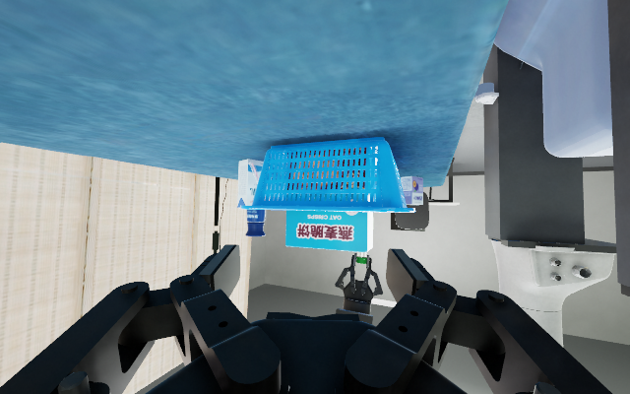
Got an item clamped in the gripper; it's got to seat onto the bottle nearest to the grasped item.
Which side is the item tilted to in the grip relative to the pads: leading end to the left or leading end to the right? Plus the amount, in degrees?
Can't tell exactly from this view: somewhere between 6 deg left and 31 deg right. A closer look or another angle would help.
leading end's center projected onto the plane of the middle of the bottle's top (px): (361, 256)
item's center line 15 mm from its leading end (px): (361, 262)
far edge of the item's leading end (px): (361, 256)
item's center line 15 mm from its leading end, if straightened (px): (361, 262)
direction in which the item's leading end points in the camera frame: [0.11, -0.99, 0.11]
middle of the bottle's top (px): (361, 256)
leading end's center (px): (361, 257)
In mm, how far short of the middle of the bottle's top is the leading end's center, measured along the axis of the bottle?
Unclear from this far: probably 0 to 45 mm. A closer look would help.
